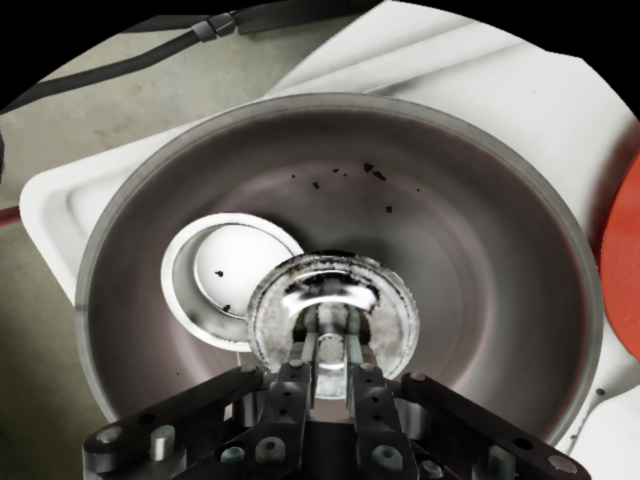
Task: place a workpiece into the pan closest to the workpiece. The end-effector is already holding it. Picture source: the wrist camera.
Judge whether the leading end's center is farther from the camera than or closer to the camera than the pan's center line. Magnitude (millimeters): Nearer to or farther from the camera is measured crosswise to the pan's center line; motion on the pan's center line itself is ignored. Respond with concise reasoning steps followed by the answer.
Leading end at [331, 329], pan at [330, 372]
Gap along the axis ≈ 3.5 mm
Pushed straight in, it lands at [331, 326]
Its miss has a component of 46.1 px closer to the camera
Scale that way ≈ 1.42 px/mm
Offset = 46.1 / 1.42 = 32.5 mm
Answer: 32.5 mm closer
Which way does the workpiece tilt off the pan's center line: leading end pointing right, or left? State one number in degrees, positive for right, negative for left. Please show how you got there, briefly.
Leading end at [331, 329]
10 mm back along its center line: [331, 340]
If it were straight, that would be at [331, 340]
The difference has a component of 0.0 px left
At about 1.88 px/mm, that's 0.0 / 1.88 = 0.0 mm
Its rear end leans asin(0.0 / 10) = 0° that way
Answer: 0
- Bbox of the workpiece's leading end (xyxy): [246, 248, 419, 397]
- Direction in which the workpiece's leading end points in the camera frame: [0.04, -0.33, 0.94]
